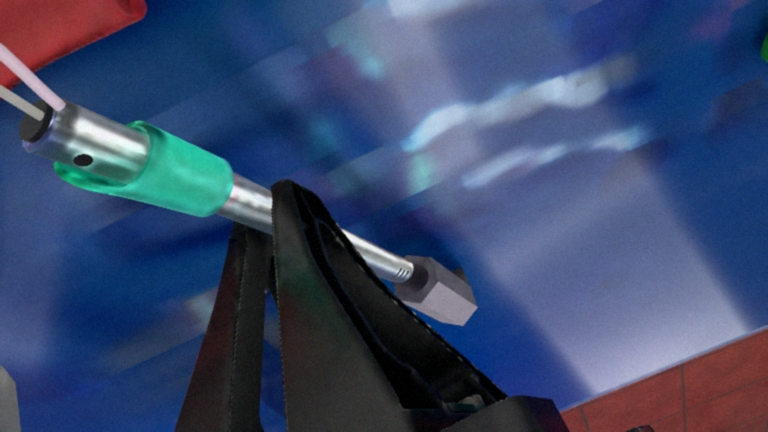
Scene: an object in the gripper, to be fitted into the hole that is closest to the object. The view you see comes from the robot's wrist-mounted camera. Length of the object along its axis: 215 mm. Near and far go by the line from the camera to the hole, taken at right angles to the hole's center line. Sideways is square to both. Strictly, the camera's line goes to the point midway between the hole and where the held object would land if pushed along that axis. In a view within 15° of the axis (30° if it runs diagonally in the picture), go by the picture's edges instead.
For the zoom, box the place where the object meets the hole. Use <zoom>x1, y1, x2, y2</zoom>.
<zoom>350, 210, 450, 310</zoom>
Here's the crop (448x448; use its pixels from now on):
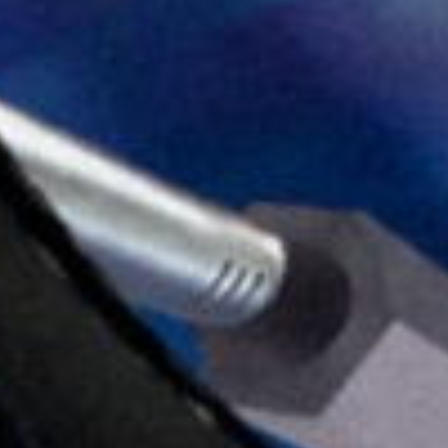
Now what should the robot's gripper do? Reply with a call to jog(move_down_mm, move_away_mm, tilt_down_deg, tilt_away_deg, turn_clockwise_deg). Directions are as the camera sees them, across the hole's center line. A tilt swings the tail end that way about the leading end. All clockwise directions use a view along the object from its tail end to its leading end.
jog(0.1, -1.7, -4, 2, 0)
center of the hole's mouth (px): (285, 307)
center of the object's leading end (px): (234, 274)
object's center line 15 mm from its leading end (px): (146, 238)
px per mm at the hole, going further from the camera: 10.4
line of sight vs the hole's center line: 29.1°
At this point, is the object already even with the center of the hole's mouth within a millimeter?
no
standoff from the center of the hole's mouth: 7.1 mm
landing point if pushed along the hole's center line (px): (271, 297)
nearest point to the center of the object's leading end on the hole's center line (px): (249, 285)
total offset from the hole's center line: 1.7 mm
